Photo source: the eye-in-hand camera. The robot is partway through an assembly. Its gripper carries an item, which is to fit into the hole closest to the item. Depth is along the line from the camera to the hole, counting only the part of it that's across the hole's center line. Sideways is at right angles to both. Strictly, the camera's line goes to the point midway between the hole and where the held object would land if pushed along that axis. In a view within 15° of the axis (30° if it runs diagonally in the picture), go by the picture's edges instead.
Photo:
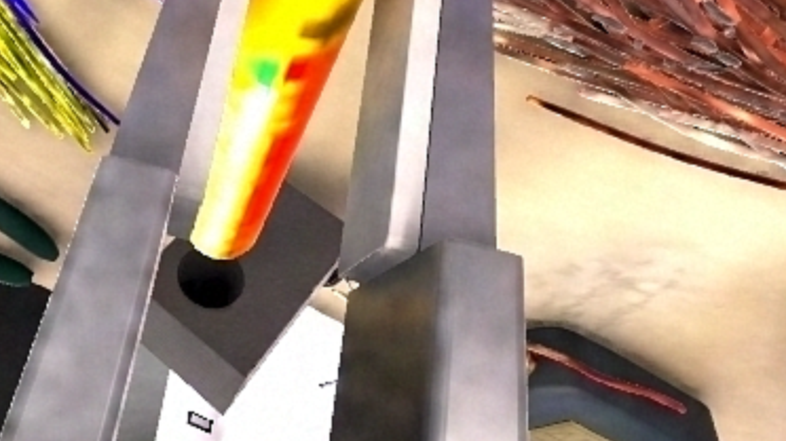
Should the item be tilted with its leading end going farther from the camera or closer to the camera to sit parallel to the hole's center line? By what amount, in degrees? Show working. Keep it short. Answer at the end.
If it were straight, the item would be seen about 32° from end-on
It's seen about 31° from end-on
Its rear end leans 32 - 31 = 1° closer to the camera, so its leading end points farther from the camera
So: closer, 1°
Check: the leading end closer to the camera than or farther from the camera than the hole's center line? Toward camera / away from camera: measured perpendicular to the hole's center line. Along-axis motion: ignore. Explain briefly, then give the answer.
Leading end at (219, 229), hole at (210, 276)
Gap along the axis ≈ 33.0 mm
Pushed straight in, it lands at (197, 291)
Its miss has a component of 19.1 px closer to the camera
Scale that way ≈ 3.35 px/mm
Offset = 19.1 / 3.35 = 5.7 mm
So: closer
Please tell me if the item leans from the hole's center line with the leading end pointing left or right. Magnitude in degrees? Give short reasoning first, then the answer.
Leading end at (219, 229)
50 mm back along its center line: (268, 87)
If it were straight, that would be at (269, 84)
The difference has a component of 0.2 px right
At about 5.82 px/mm, that's 0.2 / 5.82 = 0.0 mm
Its rear end leans asin(0.0 / 50) = 0° that way
So: 0°
